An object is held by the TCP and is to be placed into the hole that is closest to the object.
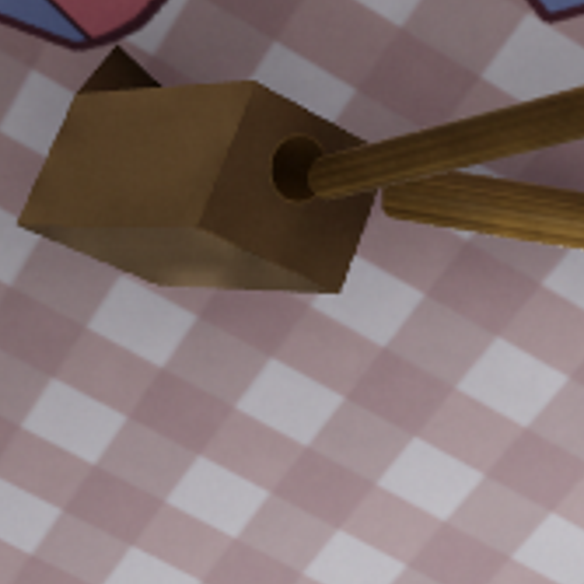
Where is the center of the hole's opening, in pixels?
(299, 168)
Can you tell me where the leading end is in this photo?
(318, 180)
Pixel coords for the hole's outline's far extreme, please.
(326, 168)
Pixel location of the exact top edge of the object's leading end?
(315, 158)
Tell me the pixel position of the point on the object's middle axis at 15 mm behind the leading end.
(421, 153)
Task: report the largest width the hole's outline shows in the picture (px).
65
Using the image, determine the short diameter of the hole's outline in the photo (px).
55
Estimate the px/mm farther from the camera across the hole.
7.3
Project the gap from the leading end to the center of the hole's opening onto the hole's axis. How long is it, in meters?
0.002 m
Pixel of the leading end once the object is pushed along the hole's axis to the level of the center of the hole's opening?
(308, 180)
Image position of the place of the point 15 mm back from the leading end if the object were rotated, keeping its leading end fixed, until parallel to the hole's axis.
(400, 178)
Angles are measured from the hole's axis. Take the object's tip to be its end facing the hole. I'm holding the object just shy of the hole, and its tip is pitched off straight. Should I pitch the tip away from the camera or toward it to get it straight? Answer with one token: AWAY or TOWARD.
AWAY
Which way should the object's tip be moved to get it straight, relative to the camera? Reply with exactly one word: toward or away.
away
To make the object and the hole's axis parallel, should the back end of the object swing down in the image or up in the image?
down
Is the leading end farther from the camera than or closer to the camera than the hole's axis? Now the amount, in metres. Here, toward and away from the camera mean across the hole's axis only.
0.001 m farther
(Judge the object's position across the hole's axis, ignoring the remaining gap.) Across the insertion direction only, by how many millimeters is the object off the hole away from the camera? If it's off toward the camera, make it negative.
+1 mm
